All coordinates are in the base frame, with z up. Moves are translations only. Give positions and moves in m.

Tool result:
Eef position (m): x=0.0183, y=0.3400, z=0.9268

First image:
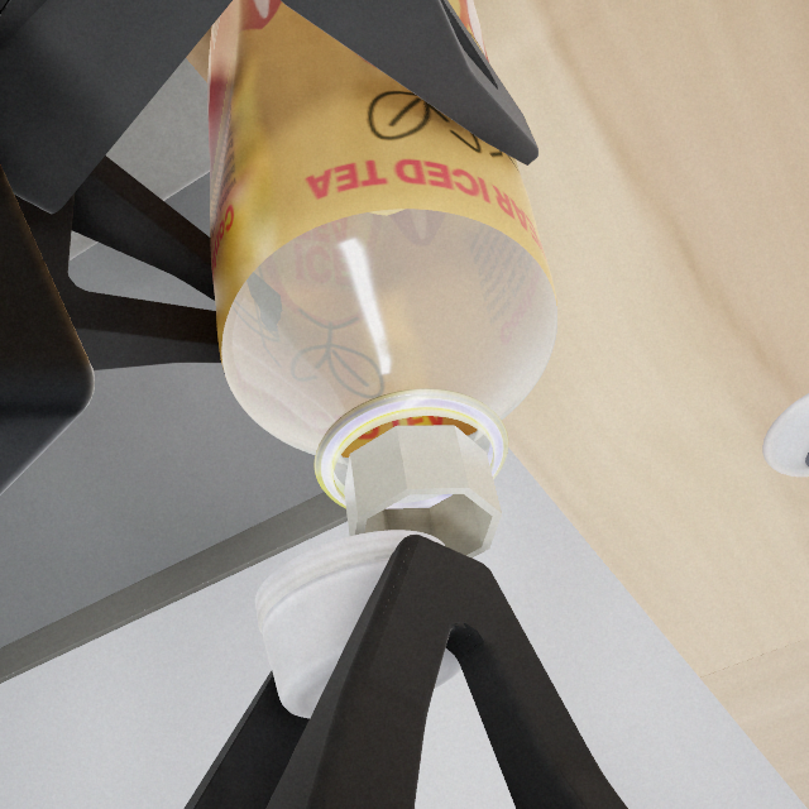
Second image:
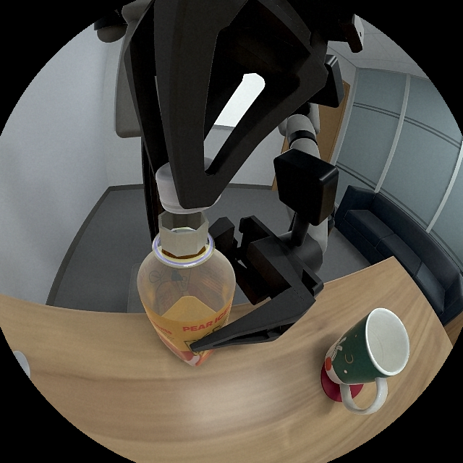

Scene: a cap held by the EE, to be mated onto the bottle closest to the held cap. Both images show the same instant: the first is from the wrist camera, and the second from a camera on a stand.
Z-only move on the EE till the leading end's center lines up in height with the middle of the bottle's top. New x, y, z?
x=0.0183, y=0.3400, z=0.9210
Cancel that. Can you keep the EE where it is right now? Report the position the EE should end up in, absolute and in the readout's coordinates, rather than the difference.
x=0.0183, y=0.3400, z=0.9268
